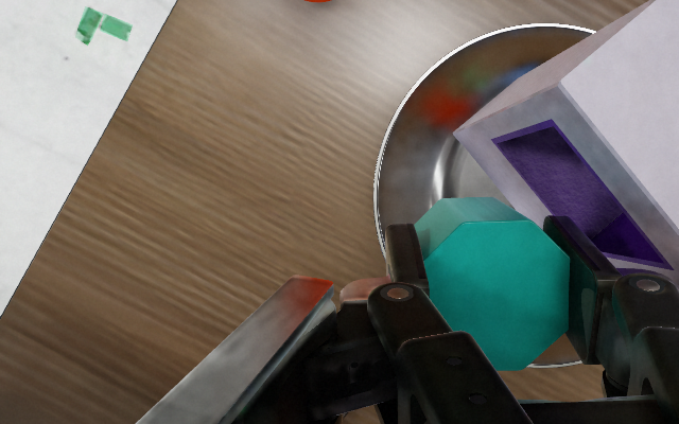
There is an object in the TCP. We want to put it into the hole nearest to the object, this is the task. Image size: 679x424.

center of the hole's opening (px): (569, 195)
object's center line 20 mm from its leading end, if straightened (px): (473, 274)
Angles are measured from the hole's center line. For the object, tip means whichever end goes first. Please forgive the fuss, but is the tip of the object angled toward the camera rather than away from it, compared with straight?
Yes
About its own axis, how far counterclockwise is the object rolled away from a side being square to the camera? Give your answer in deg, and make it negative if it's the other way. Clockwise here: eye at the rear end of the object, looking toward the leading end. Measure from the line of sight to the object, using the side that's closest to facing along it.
-18
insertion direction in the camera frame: [0.77, -0.64, 0.02]
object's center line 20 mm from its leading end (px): (476, 278)
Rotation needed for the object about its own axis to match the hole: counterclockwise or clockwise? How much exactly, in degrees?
counterclockwise, 3°
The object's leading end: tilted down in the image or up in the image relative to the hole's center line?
up
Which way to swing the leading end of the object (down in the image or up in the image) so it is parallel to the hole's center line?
down
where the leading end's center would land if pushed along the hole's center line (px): (568, 194)
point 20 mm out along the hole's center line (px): (512, 244)
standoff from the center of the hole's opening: 1.3 cm
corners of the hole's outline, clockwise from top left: (496, 143), (553, 126), (664, 263), (582, 248)
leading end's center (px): (530, 226)
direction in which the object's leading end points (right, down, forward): [0.69, -0.71, -0.13]
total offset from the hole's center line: 0.1 cm
